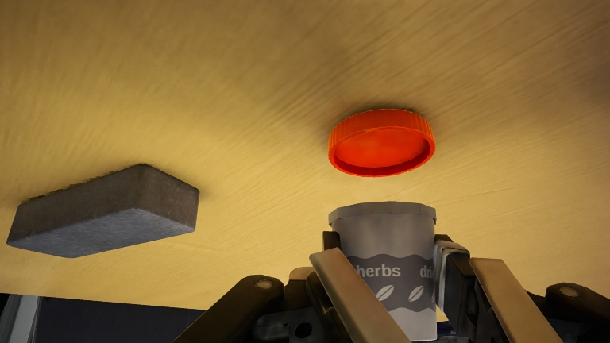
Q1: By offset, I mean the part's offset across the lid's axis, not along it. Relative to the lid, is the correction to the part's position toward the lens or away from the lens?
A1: Away from the lens

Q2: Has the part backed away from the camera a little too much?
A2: No

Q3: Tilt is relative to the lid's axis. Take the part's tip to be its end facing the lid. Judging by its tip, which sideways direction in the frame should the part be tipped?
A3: Left

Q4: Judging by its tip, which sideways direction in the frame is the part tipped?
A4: Right

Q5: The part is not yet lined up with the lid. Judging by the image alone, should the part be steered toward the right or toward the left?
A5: Toward the right

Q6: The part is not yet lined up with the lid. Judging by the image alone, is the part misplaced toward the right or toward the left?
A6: Toward the left

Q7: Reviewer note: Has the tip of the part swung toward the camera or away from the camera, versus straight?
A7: The tip has swung 7° toward the camera.

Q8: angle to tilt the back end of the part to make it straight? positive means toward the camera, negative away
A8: +7°
